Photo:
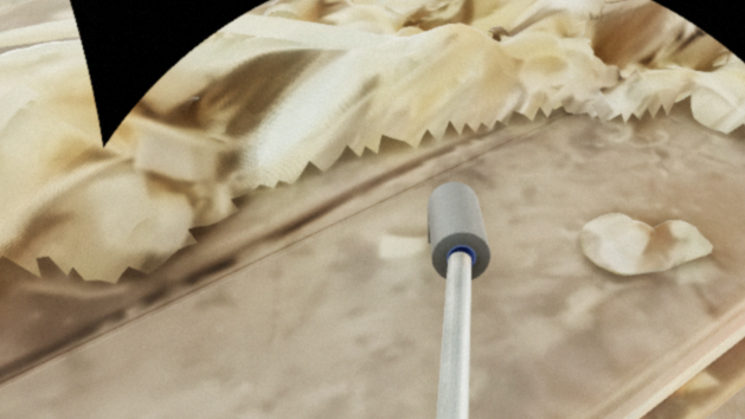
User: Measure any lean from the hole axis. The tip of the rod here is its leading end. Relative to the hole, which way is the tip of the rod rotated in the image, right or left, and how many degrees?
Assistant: Right, 7 degrees
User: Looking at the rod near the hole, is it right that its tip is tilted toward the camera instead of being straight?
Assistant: Yes
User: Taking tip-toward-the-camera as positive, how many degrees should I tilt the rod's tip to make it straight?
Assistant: -2 degrees
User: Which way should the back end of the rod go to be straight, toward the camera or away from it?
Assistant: Toward the camera, by 2°.
